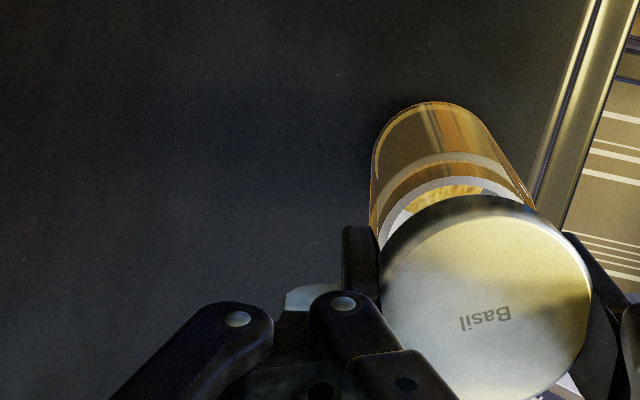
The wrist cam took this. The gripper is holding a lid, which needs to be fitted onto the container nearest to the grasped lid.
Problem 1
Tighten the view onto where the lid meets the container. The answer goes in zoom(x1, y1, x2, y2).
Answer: zoom(280, 40, 640, 400)
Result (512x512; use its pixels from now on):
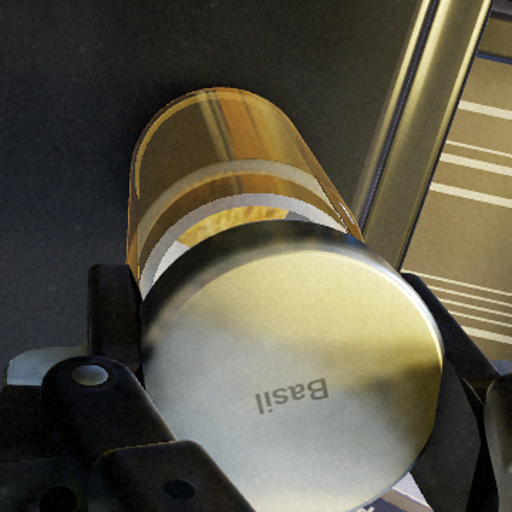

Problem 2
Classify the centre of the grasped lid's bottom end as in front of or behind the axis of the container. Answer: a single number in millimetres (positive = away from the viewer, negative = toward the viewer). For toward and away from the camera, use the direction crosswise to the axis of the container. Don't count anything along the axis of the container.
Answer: 1.8

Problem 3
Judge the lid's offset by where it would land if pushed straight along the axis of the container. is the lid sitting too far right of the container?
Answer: yes

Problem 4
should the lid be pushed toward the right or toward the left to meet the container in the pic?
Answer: toward the left

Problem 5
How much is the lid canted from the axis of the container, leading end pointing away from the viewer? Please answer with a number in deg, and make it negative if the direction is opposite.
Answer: 0.4

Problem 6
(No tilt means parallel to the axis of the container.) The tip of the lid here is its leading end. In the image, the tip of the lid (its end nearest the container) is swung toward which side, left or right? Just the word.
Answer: left

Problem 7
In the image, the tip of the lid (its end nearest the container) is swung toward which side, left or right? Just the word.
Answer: left

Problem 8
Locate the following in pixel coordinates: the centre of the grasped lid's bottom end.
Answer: (272, 356)

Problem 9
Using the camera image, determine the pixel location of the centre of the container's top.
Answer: (246, 278)

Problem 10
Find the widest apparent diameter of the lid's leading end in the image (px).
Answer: 293

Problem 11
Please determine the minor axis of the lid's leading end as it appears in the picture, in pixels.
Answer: 261

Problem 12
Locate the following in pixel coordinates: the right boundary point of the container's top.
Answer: (363, 248)

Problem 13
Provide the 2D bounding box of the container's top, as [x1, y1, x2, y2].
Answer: [130, 167, 364, 381]

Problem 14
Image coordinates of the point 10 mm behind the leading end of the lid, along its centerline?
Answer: (286, 385)

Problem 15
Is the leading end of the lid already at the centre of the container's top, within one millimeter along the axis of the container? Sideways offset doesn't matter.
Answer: no

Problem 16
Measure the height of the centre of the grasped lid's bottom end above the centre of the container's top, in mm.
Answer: 28.3

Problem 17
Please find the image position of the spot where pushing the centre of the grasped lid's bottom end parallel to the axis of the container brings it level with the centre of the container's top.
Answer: (252, 286)

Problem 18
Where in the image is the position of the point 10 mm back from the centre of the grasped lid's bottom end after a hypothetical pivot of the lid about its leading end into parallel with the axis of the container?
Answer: (280, 387)

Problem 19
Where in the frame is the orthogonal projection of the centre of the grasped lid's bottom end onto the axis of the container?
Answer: (265, 347)
